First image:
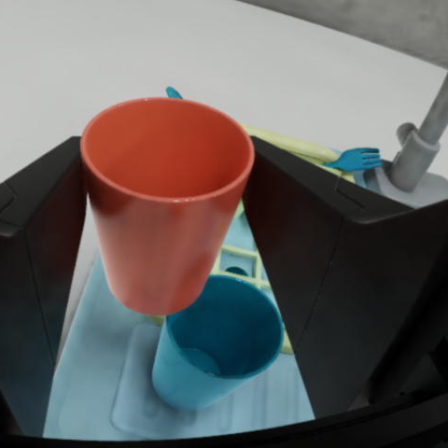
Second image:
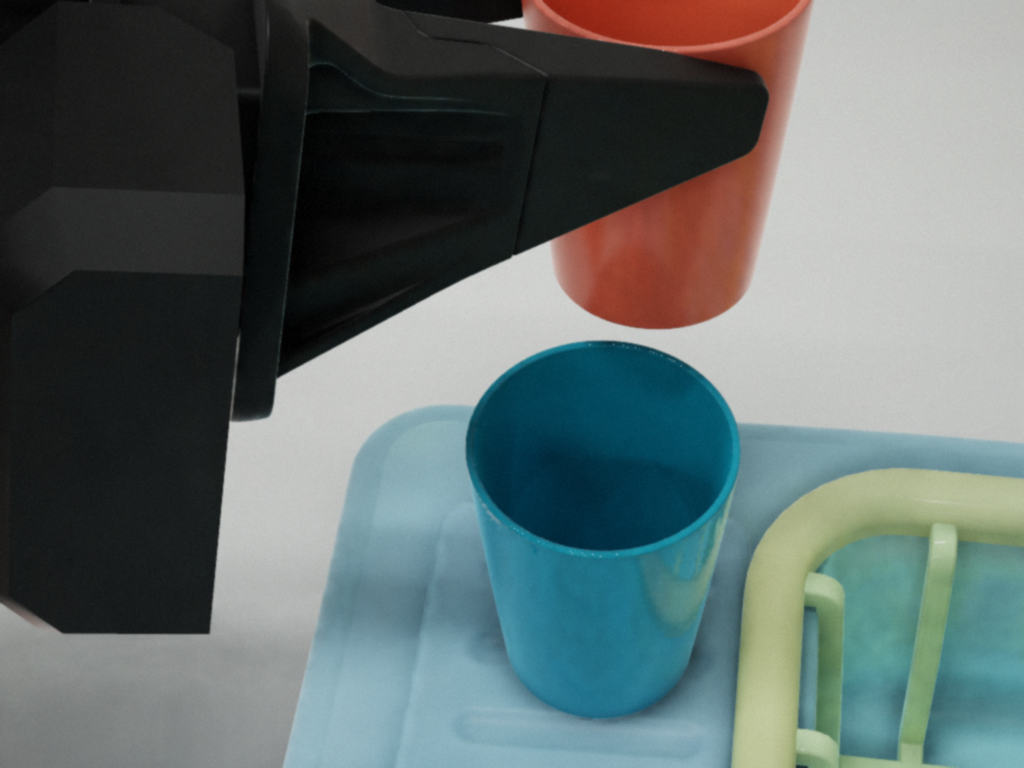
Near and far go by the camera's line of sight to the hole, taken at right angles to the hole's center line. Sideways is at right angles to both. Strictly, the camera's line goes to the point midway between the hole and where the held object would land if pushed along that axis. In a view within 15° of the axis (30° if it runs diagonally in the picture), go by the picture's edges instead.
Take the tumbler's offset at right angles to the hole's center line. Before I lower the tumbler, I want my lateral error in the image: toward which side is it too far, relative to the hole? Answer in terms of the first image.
The left.
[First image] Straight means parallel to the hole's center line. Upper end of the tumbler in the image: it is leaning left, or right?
left
